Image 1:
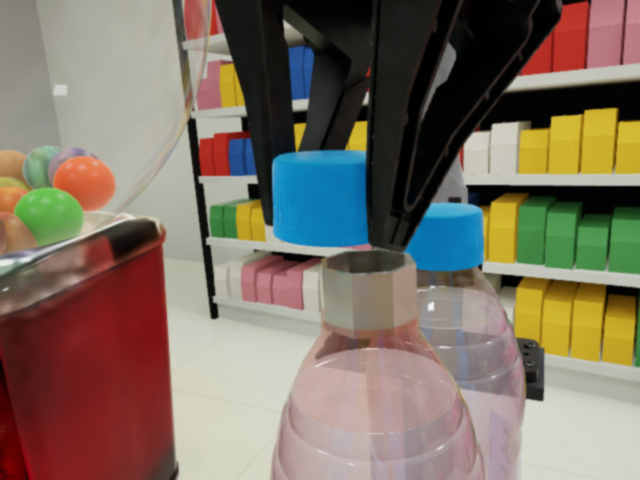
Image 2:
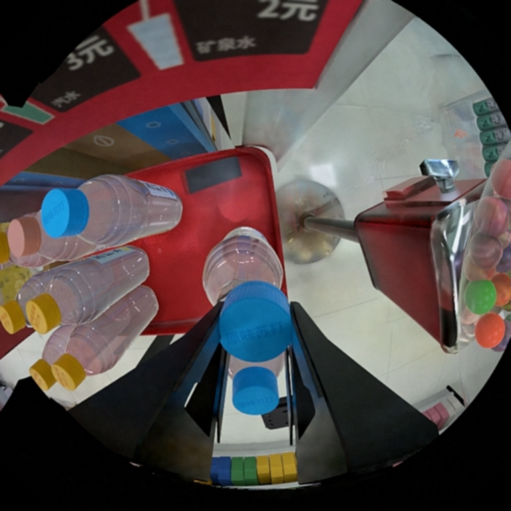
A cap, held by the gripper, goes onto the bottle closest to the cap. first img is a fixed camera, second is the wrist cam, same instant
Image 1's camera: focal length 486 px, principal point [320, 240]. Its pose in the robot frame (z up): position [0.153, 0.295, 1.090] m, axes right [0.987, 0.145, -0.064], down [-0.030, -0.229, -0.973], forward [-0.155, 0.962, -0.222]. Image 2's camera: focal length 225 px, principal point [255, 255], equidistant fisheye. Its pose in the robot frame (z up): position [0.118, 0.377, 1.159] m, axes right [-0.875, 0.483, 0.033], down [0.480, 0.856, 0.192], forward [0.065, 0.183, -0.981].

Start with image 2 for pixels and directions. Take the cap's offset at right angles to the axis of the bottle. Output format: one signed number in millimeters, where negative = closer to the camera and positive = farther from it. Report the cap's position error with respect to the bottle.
-3.5
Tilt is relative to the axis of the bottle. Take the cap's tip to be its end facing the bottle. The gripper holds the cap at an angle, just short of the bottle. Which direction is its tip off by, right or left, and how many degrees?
Right, 4 degrees
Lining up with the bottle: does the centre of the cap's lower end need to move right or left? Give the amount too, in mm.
left, 8.0 mm
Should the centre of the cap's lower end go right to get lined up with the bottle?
no
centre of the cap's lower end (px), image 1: [332, 230]
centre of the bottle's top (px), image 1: [367, 260]
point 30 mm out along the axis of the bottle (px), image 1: [361, 144]
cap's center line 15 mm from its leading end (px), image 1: [332, 173]
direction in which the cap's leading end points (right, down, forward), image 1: [0.02, 0.96, 0.27]
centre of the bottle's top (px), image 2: [239, 311]
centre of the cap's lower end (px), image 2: [256, 312]
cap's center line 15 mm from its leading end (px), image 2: [255, 328]
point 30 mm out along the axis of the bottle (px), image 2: [237, 344]
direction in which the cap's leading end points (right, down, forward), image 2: [0.03, -0.18, 0.98]
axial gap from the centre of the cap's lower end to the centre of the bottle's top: 8.3 mm
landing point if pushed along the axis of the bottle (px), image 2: [255, 305]
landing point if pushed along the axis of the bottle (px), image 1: [334, 260]
